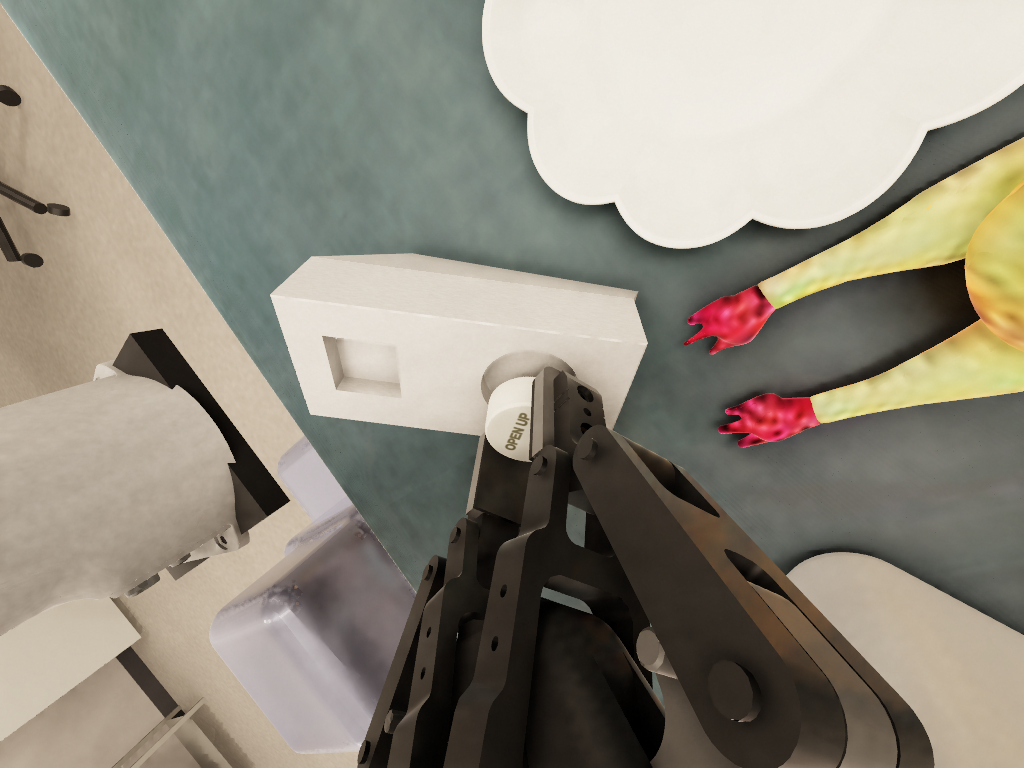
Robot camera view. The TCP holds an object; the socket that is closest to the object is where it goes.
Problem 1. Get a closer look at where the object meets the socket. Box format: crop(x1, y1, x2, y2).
crop(450, 280, 640, 470)
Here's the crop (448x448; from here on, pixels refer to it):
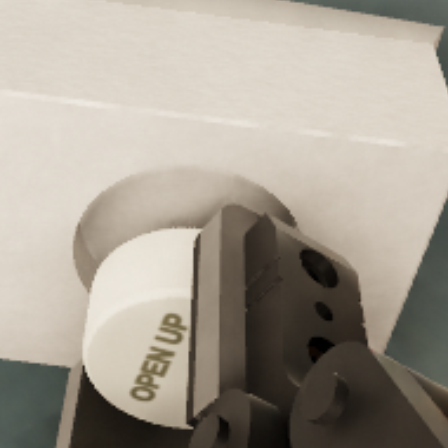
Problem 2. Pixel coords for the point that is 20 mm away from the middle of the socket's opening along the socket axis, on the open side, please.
(182, 352)
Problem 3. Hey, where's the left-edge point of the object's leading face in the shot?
(91, 295)
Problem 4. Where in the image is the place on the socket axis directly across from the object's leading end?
(186, 273)
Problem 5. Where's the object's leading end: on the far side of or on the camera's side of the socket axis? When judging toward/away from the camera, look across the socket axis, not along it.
far side
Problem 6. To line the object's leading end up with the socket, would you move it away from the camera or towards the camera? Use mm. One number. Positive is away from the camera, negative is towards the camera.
-6.3
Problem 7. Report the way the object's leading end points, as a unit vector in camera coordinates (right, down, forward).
[0.09, -0.66, 0.75]
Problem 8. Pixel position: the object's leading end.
(188, 302)
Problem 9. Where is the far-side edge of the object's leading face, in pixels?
(184, 367)
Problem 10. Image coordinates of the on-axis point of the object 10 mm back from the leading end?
(185, 347)
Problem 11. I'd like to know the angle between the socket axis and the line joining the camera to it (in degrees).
42
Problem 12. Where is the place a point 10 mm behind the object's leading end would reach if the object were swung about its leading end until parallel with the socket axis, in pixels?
(186, 347)
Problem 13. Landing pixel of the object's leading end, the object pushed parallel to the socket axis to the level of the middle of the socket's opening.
(189, 287)
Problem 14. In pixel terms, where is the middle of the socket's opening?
(187, 259)
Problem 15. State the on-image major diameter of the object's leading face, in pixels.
196
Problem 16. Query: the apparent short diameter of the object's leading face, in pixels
139
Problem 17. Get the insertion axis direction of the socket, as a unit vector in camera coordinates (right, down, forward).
[0.07, -0.66, 0.75]
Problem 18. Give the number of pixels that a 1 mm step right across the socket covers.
6.3
